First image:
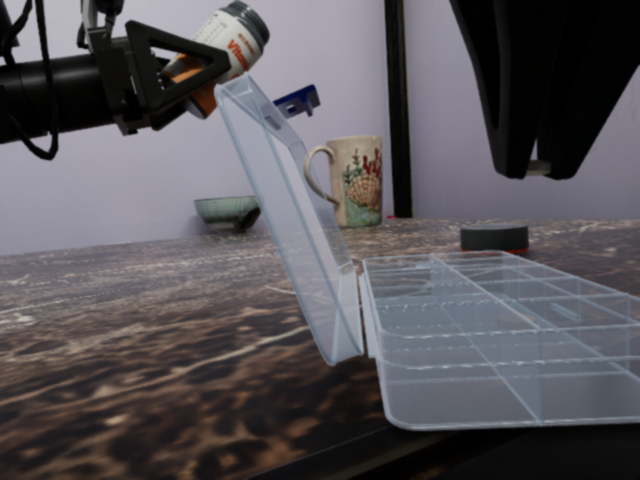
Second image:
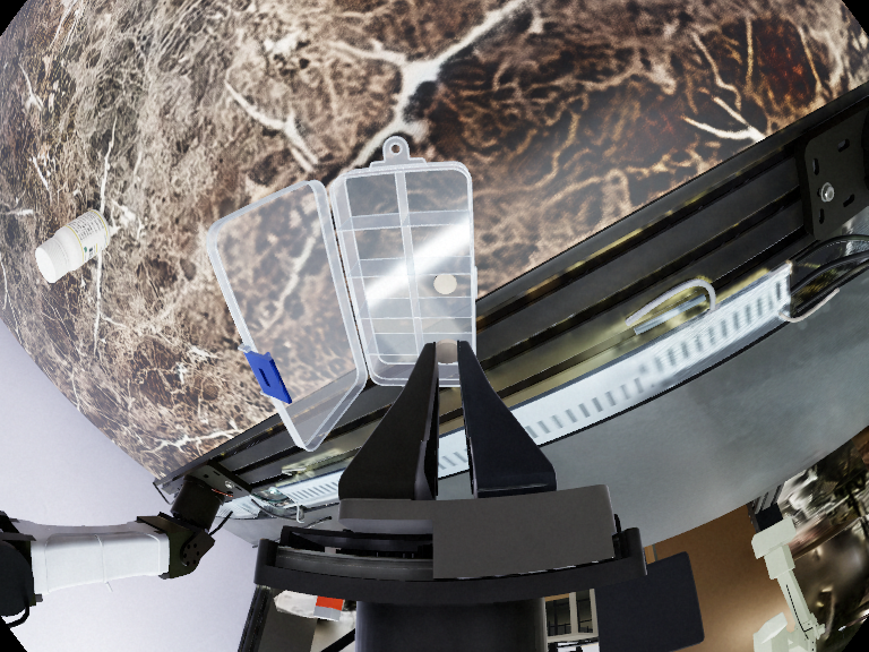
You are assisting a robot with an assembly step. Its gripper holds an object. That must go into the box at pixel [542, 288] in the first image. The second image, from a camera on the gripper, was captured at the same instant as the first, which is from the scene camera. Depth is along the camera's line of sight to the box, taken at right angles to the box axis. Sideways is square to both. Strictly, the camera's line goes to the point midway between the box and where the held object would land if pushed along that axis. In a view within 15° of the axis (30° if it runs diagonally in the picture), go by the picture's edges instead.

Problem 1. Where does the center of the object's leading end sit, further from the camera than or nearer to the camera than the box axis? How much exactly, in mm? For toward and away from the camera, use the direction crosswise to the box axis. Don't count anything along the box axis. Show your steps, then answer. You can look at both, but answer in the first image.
The first image: leading end at [529, 176], box at [542, 288]
The second image: leading end at [447, 347], box at [444, 336]
Let g be the gap along the axis, d the offset away from the first image's camera, and s the offset to the right in the first image
s ≈ -2.6 mm
In the first image it looks 33.9 mm out along the axis: 0.98 g + 0.2 d = 33.9
In the second image it looks 4.6 mm out along the axis: 0.62 g - 0.77 d + 0.18 s = 4.6
Solving: g = 30.9 mm, d = 18.3 mm
Answer: 18.3 mm further
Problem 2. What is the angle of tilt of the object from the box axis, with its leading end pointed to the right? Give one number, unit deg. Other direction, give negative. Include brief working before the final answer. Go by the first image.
Leading end at [529, 176]
10 mm back along its center line: [531, 142]
If it were straight, that would be at [528, 142]
The difference has a component of 2.9 px to the right
At about 3.64 px/mm, that's 2.9 / 3.64 = 0.8 mm
Its tail end leans asin(0.8 / 10) = 5° that way, so its leading end points to the left
Answer: -5
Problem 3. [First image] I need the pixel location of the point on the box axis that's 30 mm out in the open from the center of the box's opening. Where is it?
[539, 177]
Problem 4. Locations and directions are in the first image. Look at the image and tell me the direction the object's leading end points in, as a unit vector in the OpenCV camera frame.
[-0.02, 1.00, 0.10]
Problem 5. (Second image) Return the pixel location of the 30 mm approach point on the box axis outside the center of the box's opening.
[440, 376]
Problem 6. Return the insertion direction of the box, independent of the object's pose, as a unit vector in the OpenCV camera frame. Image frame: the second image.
[0.09, -0.59, 0.80]
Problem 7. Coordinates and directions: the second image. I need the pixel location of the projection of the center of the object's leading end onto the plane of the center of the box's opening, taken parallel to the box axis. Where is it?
[450, 308]
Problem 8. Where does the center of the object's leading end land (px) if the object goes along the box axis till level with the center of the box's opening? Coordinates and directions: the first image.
[532, 276]
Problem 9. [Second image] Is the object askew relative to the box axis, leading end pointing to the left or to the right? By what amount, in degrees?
5° left
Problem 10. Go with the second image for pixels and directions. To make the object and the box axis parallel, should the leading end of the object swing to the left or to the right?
Right
